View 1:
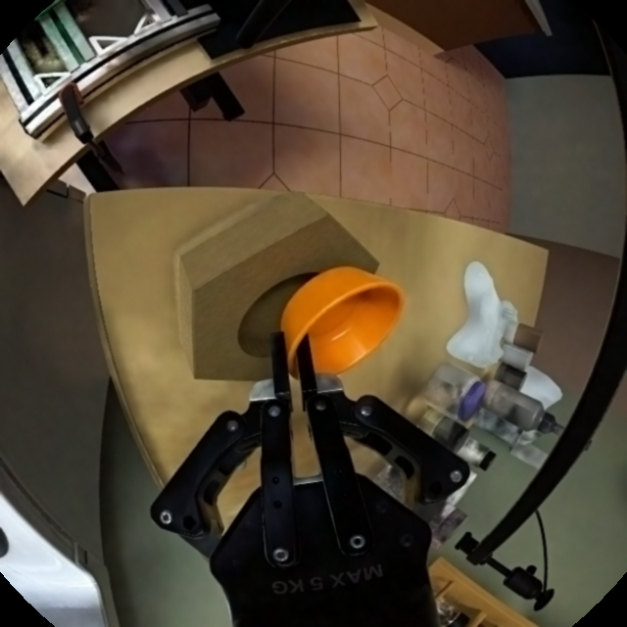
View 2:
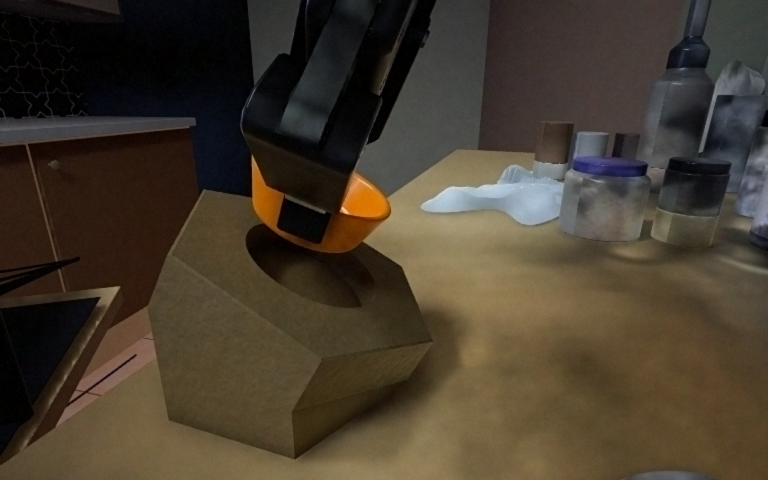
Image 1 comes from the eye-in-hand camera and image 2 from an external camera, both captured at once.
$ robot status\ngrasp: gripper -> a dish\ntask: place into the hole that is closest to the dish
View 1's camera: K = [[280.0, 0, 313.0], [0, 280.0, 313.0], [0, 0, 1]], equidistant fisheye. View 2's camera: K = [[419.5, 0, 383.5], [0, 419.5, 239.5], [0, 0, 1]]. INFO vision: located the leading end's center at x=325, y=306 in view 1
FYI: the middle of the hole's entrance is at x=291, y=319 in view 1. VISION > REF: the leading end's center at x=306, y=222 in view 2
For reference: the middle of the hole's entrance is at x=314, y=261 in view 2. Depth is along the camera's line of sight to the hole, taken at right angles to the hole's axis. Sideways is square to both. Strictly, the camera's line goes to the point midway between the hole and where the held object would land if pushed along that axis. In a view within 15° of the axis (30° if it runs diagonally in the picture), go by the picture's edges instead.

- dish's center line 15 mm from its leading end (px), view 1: x=338, y=323
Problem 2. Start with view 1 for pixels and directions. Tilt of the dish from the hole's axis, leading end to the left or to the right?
right
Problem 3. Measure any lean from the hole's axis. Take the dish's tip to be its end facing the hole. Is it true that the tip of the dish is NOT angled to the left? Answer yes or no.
yes
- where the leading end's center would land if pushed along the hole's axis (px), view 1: x=315, y=295
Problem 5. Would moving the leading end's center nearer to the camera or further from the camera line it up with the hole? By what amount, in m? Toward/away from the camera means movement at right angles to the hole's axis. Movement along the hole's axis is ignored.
further, 0.0045 m
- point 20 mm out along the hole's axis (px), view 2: x=330, y=230
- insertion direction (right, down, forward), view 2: [-0.47, 0.82, 0.33]
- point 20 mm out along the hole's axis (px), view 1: x=307, y=342
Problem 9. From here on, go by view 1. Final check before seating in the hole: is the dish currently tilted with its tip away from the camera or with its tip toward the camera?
It is tilted with its tip 3° away from the camera.
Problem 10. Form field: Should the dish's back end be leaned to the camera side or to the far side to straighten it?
The back end should be leaned 3° to the far side.
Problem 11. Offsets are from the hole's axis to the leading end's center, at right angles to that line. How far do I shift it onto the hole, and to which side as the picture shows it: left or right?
21.6 mm to the left
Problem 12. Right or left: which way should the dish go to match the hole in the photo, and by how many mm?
Left, 21.6 mm
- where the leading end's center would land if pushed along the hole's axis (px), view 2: x=298, y=238
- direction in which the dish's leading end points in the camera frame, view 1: [-0.49, -0.67, 0.56]
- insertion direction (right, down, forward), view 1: [-0.53, -0.67, 0.52]
